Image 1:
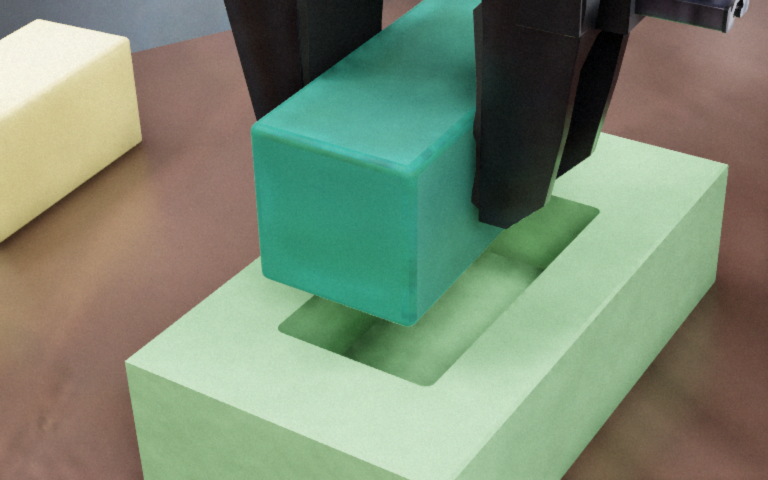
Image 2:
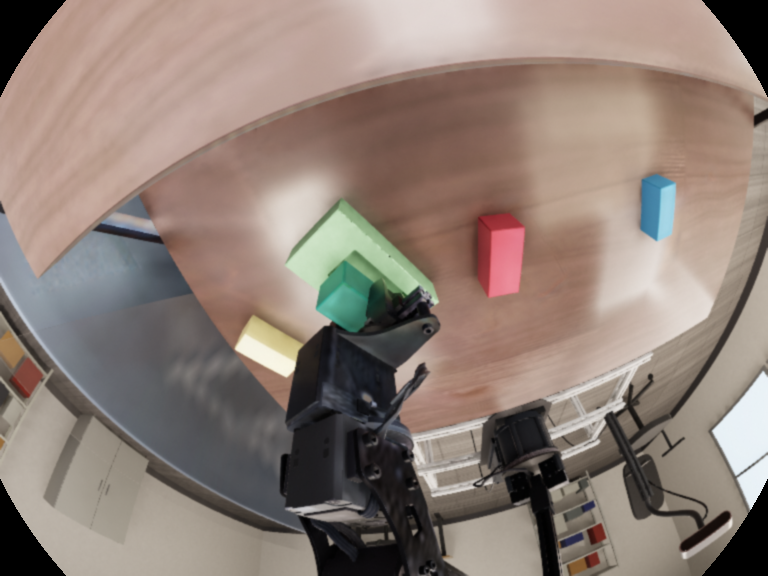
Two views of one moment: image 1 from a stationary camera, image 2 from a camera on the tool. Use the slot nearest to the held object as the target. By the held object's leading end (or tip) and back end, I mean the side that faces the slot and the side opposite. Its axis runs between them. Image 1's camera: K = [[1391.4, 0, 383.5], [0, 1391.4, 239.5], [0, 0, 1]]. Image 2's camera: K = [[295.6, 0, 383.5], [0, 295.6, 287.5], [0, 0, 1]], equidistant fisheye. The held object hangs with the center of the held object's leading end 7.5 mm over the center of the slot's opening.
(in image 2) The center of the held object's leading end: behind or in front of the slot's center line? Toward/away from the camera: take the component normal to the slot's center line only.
behind
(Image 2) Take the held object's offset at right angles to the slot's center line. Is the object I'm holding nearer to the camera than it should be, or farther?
It's farther than it should be.
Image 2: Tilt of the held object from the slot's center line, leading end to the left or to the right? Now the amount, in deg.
1° left
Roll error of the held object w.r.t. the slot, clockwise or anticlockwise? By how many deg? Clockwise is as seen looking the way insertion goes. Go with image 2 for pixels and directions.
2° anticlockwise
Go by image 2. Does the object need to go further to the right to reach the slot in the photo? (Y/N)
Y
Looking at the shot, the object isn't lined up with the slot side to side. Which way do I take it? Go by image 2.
Right
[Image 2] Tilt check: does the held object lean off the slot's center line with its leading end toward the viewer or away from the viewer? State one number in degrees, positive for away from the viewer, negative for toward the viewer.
+1
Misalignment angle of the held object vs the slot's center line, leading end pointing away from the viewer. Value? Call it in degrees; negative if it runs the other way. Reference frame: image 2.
+1
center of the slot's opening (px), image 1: x=447, y=266
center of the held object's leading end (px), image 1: x=425, y=216
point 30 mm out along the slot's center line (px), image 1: x=446, y=113
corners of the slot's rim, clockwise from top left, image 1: x=272, y=330, x=462, y=169, x=603, y=209, x=429, y=388
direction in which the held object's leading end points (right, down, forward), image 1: [0.01, 0.84, 0.55]
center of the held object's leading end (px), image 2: x=363, y=296
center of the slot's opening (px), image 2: x=370, y=287
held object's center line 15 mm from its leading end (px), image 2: x=364, y=308
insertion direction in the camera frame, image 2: [-0.05, -0.56, 0.83]
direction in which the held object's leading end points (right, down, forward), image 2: [-0.07, -0.55, 0.83]
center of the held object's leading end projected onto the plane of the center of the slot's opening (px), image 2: x=363, y=290
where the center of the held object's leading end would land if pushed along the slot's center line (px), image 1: x=425, y=252
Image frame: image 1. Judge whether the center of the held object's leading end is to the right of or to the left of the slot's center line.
left
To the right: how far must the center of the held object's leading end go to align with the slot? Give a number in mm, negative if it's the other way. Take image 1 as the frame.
+3.9
